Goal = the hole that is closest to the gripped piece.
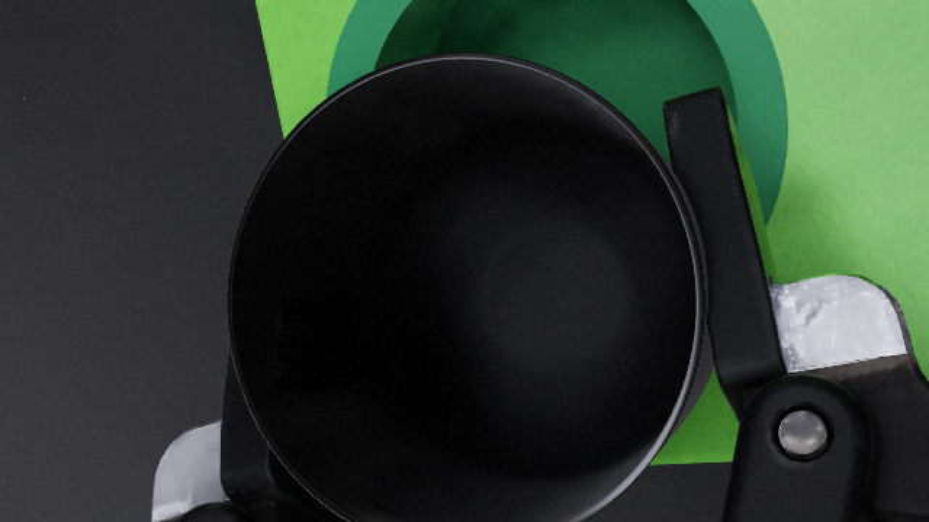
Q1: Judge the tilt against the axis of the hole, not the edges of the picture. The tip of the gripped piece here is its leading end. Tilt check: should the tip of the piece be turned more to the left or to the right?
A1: left
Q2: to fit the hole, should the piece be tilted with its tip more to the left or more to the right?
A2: left
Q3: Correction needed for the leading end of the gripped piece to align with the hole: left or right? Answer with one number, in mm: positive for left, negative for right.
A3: 3.7
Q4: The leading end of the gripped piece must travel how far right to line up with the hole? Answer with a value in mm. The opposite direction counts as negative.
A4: -3.7
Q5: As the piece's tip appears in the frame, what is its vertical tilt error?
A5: Tip tilted down
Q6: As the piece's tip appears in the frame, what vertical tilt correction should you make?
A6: Tip tilted up
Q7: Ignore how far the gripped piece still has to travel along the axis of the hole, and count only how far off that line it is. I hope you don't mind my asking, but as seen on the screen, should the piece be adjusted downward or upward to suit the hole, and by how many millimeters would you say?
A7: Upward, 24.3 mm
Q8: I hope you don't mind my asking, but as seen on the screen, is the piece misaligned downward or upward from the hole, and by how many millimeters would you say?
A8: Downward, 24.3 mm
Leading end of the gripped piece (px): (559, 298)
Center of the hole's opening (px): (543, 135)
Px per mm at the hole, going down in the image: 6.6
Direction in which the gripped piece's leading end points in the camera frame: [0.30, 0.03, 0.95]
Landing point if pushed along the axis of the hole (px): (563, 291)
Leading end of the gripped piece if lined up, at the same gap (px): (538, 139)
